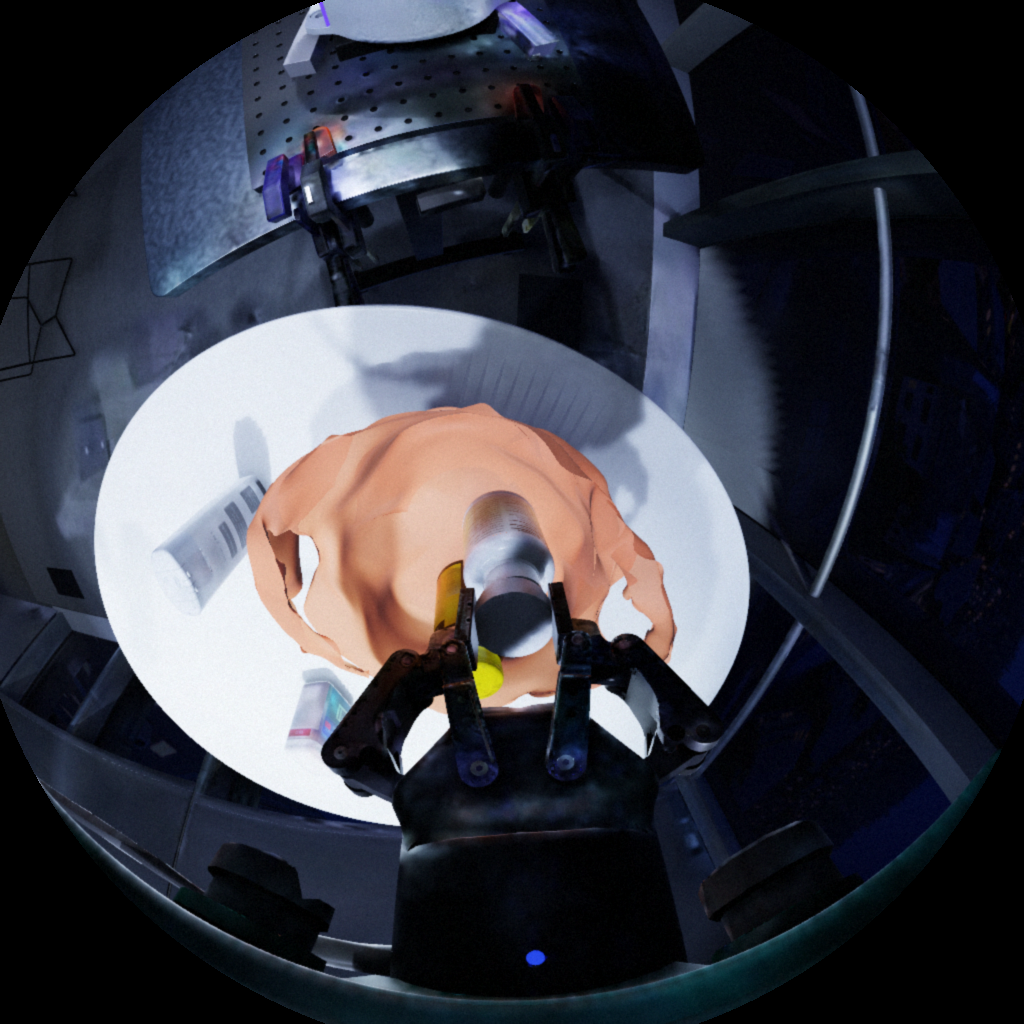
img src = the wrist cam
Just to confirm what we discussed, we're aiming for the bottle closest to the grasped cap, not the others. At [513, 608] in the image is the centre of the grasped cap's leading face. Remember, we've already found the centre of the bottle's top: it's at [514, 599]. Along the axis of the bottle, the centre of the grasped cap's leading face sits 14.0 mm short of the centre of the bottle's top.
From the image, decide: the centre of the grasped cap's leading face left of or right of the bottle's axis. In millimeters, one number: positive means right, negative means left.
-2
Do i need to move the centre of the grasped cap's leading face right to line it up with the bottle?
yes
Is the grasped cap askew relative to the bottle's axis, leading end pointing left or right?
right
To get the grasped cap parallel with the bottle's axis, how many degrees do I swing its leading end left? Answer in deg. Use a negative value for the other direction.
4
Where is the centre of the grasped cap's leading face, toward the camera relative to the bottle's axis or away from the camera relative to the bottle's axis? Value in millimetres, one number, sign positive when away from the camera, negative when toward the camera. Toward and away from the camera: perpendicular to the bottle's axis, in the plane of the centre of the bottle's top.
-6
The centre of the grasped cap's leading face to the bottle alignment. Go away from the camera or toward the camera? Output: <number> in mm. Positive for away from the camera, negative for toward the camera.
6
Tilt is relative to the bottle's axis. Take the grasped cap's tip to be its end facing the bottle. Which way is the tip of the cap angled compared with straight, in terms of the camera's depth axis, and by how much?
Away from the camera, 8°
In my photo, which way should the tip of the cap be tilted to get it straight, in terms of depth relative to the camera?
Toward the camera
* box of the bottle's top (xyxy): [485, 575, 543, 620]
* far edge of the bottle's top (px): [518, 620]
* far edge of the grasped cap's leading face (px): [518, 635]
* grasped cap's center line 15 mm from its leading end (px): [514, 625]
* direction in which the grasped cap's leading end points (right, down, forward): [-0.03, -0.33, 0.95]
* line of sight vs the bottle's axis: 40 degrees
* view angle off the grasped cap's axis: 34 degrees
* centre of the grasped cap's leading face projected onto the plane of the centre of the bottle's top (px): [509, 591]
